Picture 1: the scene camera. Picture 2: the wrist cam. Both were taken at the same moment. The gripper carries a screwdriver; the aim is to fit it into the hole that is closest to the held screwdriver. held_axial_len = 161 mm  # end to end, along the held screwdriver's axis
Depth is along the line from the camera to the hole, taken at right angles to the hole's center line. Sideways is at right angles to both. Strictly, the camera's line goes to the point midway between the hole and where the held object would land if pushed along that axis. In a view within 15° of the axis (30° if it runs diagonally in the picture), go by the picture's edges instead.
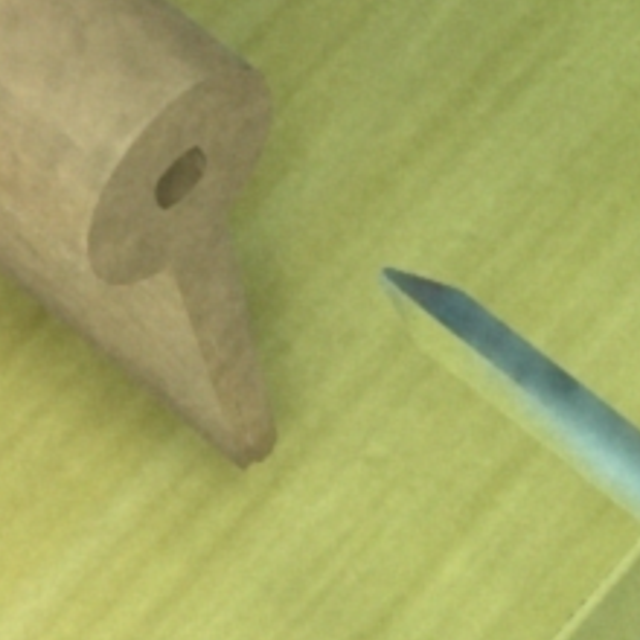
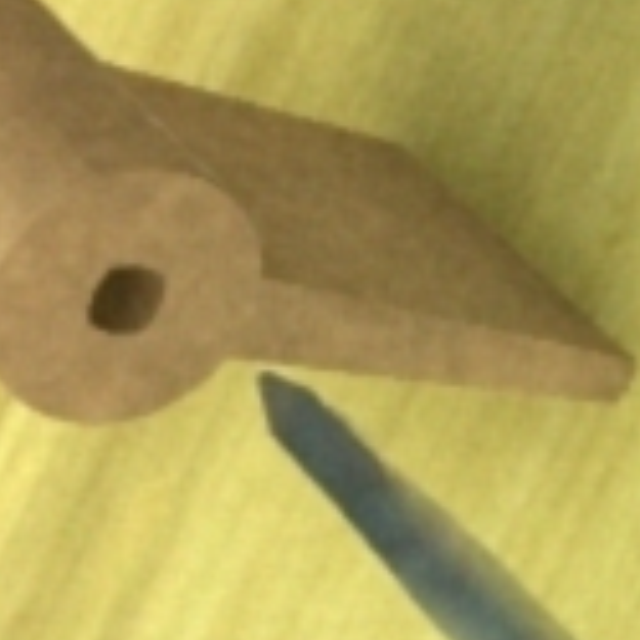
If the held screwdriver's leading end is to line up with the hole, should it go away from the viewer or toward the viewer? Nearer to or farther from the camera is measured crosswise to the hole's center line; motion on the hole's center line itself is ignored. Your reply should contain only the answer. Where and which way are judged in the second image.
away
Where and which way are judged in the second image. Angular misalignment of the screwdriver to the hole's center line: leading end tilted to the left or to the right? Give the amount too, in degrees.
0.5° left
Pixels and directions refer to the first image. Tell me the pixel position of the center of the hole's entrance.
(180, 178)
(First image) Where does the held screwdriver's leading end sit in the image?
(383, 273)
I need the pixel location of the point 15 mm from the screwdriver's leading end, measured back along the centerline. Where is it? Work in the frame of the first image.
(519, 380)
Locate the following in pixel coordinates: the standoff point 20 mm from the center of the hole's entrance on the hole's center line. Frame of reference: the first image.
(356, 317)
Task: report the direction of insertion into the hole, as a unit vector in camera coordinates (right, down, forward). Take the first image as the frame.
[-0.71, -0.56, 0.43]
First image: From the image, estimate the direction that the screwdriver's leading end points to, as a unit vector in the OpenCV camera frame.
[-0.71, -0.56, 0.42]
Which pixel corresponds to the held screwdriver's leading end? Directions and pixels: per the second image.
(266, 377)
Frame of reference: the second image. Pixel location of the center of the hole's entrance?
(127, 300)
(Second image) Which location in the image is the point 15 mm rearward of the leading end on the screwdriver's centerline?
(372, 491)
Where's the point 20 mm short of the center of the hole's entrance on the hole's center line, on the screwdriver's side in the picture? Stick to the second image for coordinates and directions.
(250, 440)
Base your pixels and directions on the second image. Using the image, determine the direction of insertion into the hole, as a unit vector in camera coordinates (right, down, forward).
[-0.58, -0.51, 0.63]
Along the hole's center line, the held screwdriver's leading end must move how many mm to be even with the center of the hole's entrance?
19 mm
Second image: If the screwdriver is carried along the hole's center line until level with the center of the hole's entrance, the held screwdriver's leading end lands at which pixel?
(148, 248)
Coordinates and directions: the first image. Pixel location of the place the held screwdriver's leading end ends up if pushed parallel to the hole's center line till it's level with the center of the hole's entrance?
(217, 142)
